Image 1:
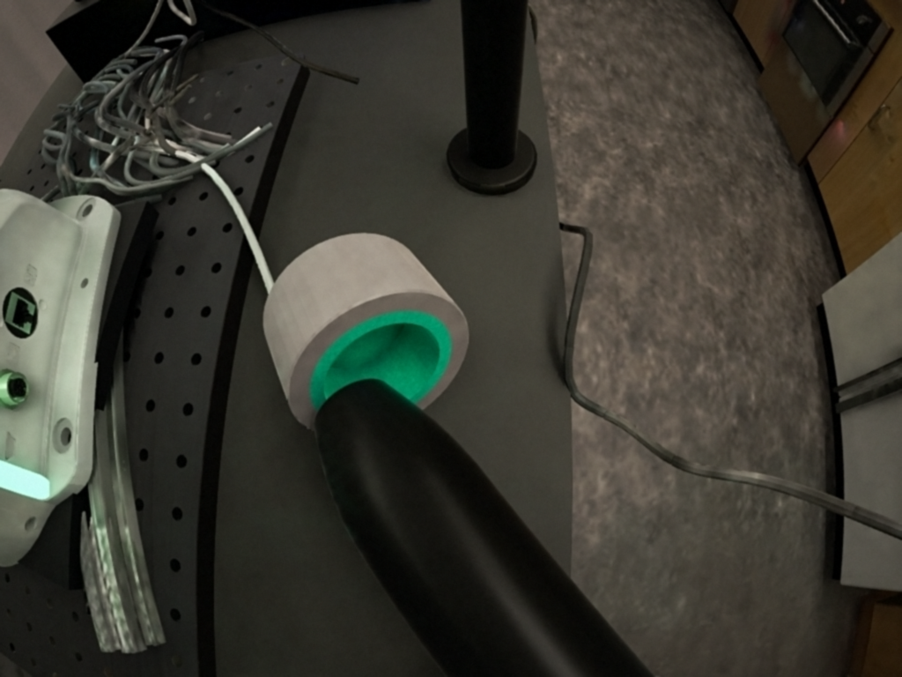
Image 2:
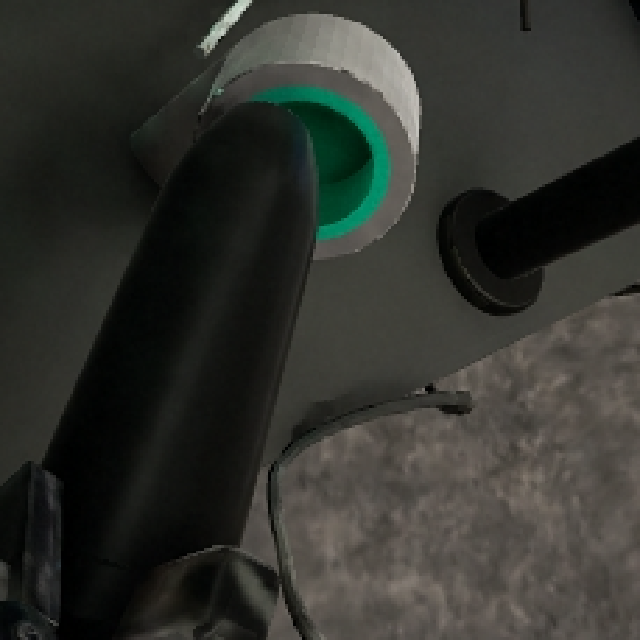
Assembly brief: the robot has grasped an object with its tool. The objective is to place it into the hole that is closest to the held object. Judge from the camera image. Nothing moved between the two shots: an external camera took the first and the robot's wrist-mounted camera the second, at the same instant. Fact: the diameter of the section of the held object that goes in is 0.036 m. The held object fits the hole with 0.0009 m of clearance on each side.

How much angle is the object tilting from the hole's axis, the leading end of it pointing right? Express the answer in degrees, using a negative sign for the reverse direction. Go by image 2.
1

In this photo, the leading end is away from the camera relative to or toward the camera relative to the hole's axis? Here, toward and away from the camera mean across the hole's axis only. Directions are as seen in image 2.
toward

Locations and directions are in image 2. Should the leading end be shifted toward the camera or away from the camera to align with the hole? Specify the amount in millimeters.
away, 7 mm

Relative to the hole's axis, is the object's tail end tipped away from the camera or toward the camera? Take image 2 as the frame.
away

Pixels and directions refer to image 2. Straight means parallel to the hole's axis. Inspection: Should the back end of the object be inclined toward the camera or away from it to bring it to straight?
The back end should be inclined 10° toward the camera.
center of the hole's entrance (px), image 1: (383, 373)
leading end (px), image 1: (349, 405)
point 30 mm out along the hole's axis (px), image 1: (430, 450)
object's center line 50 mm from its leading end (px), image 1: (447, 548)
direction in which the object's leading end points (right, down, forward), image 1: [-0.58, -0.67, 0.47]
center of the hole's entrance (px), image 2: (302, 166)
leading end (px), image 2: (264, 138)
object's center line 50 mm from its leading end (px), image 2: (219, 270)
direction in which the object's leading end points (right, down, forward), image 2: [0.20, -0.66, 0.73]
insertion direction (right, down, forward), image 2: [0.14, -0.53, 0.83]
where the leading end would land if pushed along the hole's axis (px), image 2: (267, 131)
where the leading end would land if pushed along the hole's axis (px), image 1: (345, 395)

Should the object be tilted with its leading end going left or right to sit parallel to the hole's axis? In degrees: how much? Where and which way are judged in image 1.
right, 5°

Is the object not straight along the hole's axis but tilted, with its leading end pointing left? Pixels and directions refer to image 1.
yes
